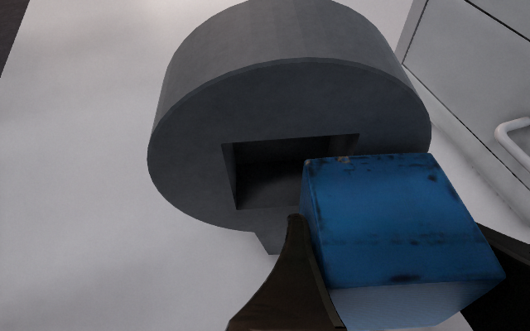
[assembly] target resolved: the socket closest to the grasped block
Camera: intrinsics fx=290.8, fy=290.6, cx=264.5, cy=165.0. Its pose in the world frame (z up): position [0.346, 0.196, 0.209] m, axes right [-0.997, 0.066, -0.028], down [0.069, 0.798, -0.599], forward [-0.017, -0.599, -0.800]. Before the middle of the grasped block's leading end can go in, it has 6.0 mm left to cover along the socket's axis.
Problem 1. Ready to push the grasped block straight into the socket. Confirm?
No. Tilt the grasped block's rear end 6° away from the camera, pivoting on its leading end. Move the grasped block 27.1 mm left and 14.1 mm towards the camera. Then push it straight in.

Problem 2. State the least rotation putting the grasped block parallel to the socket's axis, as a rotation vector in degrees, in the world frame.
[-6, 0, 1]

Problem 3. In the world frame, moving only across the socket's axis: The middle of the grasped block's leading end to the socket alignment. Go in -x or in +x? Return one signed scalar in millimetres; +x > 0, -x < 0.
+29.7

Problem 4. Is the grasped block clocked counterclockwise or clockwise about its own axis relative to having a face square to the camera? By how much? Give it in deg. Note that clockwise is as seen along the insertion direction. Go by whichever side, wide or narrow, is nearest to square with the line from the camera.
Clockwise, 21°

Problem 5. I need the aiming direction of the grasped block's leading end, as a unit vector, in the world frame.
[-0.02, -0.99, -0.10]

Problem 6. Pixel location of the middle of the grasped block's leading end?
(355, 193)

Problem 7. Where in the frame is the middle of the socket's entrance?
(288, 177)

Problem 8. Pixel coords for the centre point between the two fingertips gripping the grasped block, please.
(362, 228)

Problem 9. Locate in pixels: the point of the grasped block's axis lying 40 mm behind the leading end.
(383, 282)

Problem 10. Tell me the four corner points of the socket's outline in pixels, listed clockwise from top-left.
(220, 143), (360, 133), (337, 202), (236, 210)

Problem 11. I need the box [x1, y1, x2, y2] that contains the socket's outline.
[220, 133, 360, 210]

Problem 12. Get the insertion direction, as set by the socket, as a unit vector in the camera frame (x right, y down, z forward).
[-0.07, -0.80, 0.60]

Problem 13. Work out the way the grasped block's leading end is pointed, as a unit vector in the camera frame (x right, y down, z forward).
[-0.05, -0.73, 0.68]

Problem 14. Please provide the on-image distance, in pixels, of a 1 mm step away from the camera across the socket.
1.3

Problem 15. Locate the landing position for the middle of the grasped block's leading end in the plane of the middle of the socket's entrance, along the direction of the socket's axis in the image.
(351, 182)
